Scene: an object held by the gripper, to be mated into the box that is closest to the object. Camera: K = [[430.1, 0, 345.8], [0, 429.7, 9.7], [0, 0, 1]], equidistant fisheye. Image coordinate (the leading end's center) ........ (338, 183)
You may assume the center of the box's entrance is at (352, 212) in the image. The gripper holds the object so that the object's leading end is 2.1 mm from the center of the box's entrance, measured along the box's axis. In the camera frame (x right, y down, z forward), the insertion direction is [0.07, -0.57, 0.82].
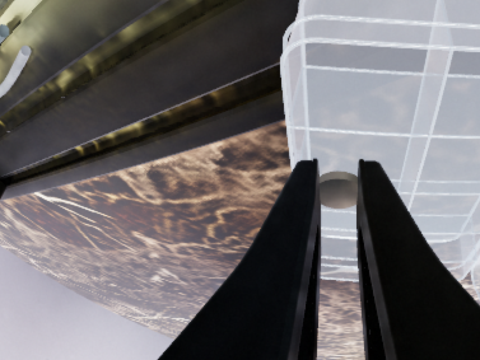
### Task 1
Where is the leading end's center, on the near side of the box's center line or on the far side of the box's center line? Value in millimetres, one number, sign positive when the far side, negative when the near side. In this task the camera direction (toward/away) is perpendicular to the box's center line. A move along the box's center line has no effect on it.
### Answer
-18.7
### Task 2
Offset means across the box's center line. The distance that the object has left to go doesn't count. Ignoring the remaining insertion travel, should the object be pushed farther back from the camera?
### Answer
Yes.
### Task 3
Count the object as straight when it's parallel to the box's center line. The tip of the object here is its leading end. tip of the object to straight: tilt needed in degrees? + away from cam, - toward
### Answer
-8°
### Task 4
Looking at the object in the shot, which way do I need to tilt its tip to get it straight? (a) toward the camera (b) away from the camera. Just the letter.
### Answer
a
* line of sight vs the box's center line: 62°
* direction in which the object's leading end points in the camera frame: [0.00, -0.46, 0.89]
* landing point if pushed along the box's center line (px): (339, 176)
